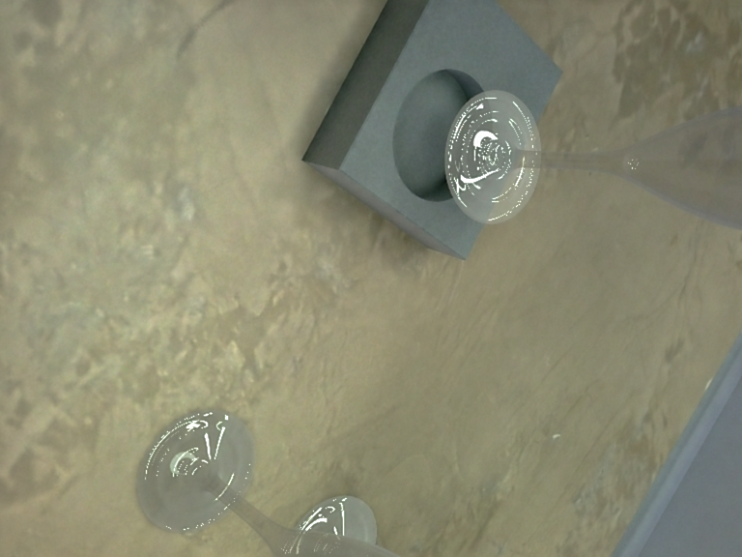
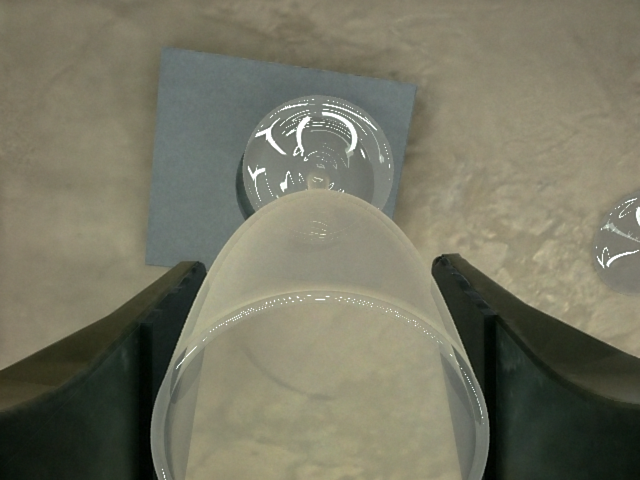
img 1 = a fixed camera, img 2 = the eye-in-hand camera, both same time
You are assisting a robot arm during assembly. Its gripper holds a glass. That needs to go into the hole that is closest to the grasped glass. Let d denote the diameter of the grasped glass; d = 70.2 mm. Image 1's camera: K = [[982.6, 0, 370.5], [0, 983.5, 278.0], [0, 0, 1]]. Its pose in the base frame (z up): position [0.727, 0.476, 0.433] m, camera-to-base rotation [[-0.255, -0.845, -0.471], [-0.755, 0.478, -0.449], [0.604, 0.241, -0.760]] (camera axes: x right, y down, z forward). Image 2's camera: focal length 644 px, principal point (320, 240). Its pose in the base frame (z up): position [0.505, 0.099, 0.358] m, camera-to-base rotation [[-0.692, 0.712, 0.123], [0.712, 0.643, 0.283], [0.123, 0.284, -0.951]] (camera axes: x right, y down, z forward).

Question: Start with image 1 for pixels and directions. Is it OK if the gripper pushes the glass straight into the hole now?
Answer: No. Tilt the glass's back end 7 degrees toward the bottom of the picture, pivoting on its leading end. Move the glass 6.0 mm toward the top of the picture and 11.7 mm to the near side. Then slide it straight in.
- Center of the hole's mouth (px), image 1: (444, 136)
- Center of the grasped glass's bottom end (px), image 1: (491, 157)
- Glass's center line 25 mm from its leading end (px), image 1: (527, 158)
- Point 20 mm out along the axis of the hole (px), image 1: (469, 141)
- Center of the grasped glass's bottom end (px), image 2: (318, 171)
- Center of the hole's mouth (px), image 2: (305, 186)
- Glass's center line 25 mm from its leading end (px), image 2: (318, 183)
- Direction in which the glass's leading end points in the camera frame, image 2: [0.00, -0.31, 0.95]
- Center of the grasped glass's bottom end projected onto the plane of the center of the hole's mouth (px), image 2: (311, 161)
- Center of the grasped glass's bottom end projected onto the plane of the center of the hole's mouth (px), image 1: (457, 150)

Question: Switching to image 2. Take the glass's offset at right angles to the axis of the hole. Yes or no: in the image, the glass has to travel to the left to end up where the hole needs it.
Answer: Yes

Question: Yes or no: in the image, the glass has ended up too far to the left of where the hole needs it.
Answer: No
